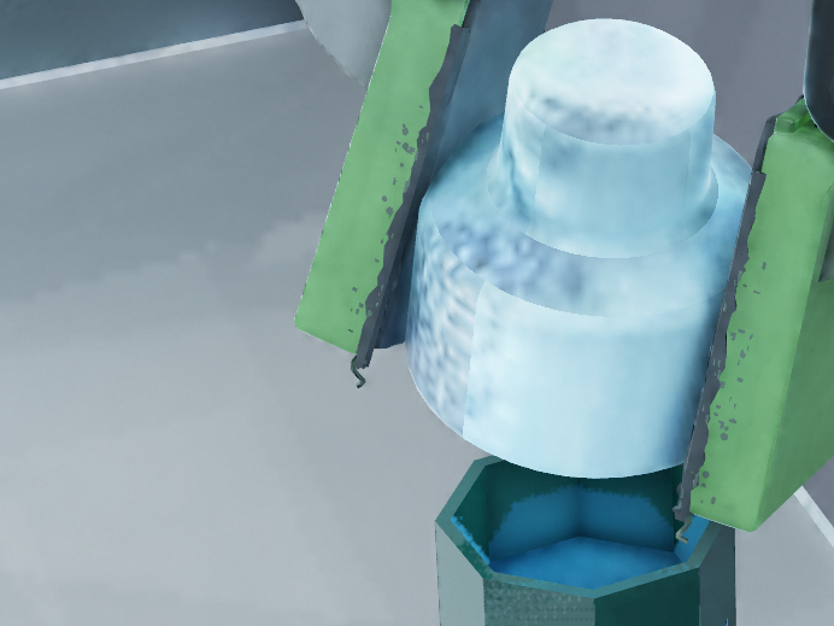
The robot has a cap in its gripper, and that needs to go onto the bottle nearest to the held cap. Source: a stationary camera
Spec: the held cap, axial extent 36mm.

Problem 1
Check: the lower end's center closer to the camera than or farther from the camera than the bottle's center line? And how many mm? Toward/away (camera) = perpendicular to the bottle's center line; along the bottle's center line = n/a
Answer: 1.6 mm farther

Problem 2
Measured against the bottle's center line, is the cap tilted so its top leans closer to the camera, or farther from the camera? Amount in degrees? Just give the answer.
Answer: 10° closer

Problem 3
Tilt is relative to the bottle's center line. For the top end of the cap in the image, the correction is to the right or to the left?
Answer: left
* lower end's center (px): (583, 363)
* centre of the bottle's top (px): (584, 512)
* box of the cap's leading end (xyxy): [405, 248, 761, 485]
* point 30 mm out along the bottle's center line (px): (575, 251)
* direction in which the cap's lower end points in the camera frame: [-0.04, 0.77, 0.64]
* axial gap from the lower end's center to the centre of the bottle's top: 16.3 mm
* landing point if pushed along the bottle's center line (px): (587, 503)
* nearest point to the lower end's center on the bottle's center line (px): (579, 372)
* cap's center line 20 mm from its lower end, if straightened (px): (577, 185)
